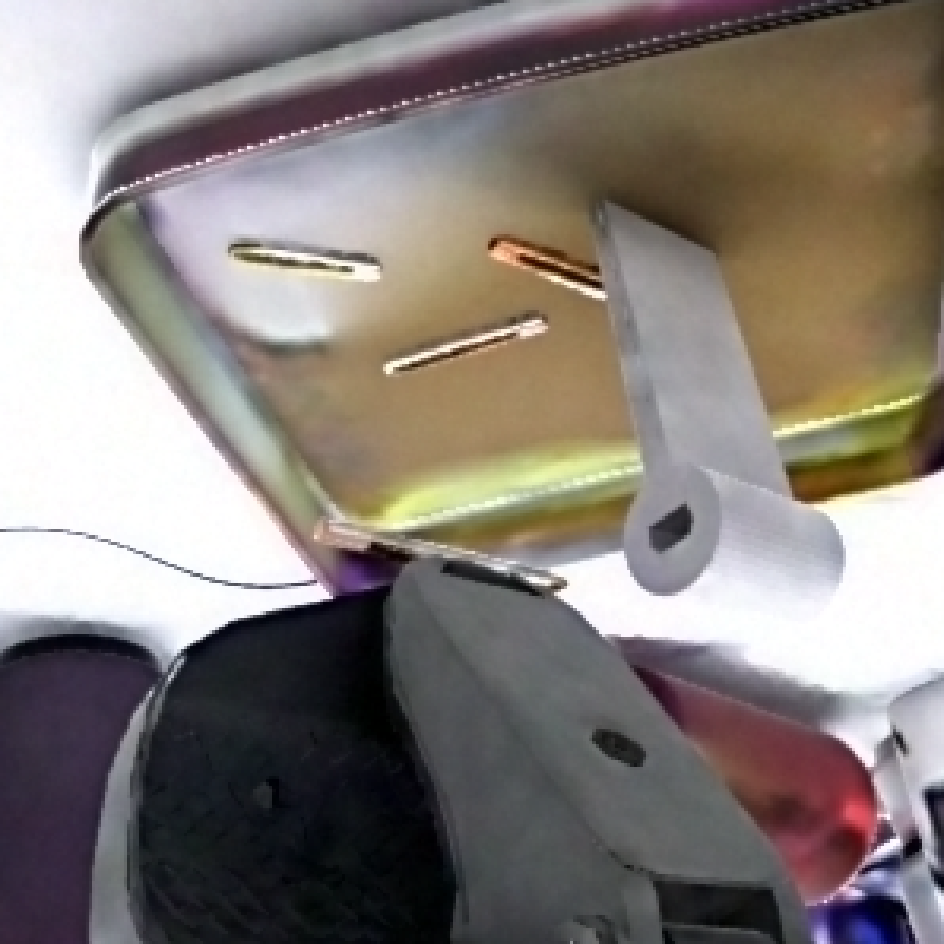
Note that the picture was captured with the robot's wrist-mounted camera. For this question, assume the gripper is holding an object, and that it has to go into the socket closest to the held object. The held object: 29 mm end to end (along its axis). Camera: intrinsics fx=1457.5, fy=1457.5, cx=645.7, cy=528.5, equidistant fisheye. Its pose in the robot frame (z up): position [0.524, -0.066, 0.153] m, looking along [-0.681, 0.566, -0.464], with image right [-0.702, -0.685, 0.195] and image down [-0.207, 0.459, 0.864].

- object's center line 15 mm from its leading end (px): (443, 559)
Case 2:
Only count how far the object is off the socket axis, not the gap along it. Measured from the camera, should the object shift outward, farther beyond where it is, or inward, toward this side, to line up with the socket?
Outward
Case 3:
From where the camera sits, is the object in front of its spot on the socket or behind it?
in front
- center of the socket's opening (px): (670, 529)
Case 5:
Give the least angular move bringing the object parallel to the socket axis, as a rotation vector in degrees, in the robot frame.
[0, -3, -5]
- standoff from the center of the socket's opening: 19 mm
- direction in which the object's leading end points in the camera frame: [0.77, 0.21, 0.61]
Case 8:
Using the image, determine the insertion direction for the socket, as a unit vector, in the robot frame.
[-1.00, 0.00, 0.00]
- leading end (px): (565, 587)
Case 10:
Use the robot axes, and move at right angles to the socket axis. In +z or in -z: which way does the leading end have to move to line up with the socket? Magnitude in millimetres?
11 mm -z
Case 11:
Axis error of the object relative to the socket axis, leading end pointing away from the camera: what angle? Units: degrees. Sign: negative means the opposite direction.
-5.7
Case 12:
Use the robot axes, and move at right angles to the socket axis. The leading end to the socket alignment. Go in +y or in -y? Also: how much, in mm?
1 mm -y
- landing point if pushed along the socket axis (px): (686, 617)
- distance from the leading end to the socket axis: 11 mm
